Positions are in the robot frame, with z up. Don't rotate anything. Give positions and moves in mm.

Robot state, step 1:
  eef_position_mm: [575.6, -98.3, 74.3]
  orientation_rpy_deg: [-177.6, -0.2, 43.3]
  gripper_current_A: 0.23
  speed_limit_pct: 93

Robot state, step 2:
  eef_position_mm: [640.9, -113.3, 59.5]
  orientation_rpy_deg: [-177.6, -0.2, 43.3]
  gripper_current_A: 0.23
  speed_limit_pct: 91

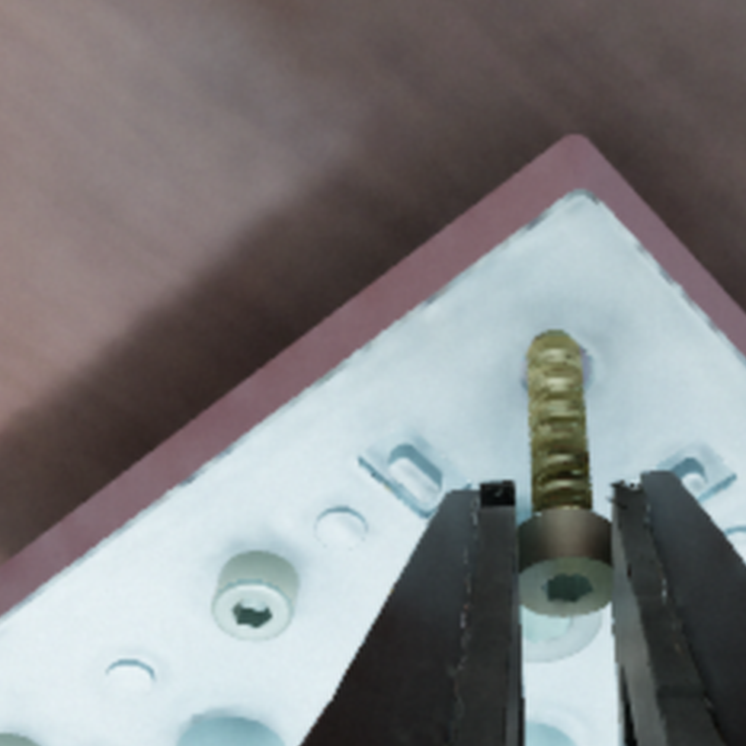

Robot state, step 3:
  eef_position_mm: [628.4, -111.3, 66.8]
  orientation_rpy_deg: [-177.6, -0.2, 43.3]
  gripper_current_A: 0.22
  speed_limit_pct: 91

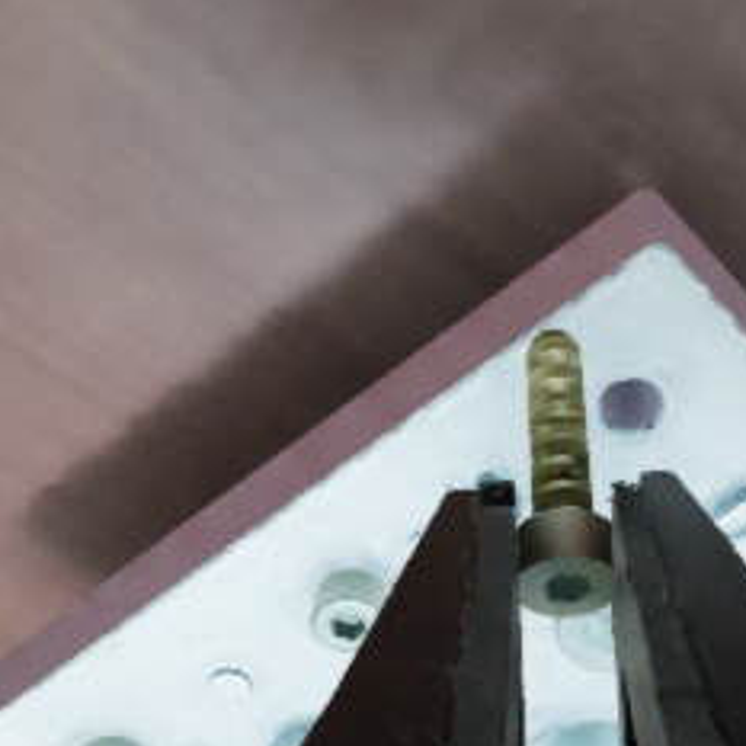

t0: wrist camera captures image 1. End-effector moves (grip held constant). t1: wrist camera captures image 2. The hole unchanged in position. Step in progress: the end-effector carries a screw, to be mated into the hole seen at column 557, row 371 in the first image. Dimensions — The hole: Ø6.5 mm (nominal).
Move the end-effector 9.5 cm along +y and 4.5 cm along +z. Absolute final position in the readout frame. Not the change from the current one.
[628.4, -16.3, 111.8]
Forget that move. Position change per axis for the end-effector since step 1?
[52.8, -13.0, -7.5]
